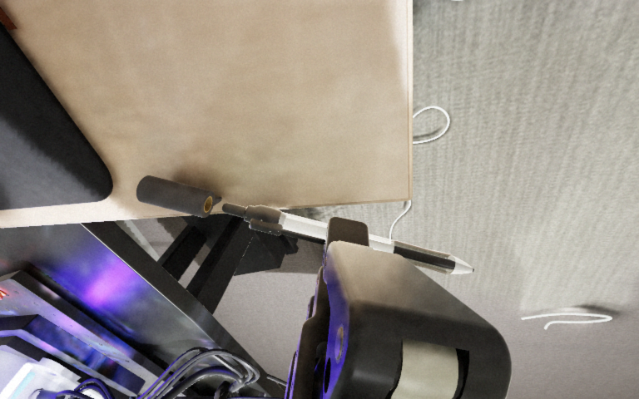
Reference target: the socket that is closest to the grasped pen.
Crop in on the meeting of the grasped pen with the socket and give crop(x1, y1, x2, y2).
crop(190, 150, 290, 250)
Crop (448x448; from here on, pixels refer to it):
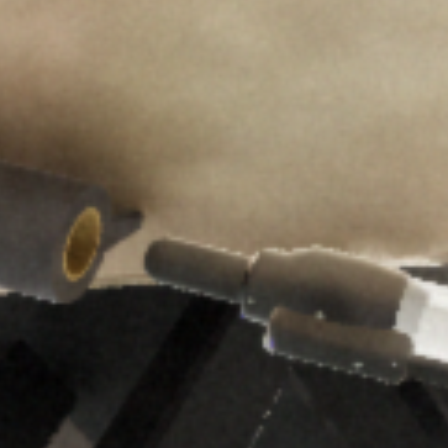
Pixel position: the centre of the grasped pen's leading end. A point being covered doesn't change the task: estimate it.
[149, 255]
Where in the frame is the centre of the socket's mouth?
[82, 244]
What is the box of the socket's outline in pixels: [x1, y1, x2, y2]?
[66, 211, 98, 276]
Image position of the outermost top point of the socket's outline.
[92, 212]
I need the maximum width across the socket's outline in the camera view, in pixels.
66 px
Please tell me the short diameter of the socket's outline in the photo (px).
27 px
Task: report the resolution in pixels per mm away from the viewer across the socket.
3.3
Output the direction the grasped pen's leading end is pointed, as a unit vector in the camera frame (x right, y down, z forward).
[-0.97, -0.24, 0.01]
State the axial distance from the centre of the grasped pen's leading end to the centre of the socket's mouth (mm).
7.5 mm
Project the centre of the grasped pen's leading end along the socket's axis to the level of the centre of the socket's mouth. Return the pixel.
[92, 241]
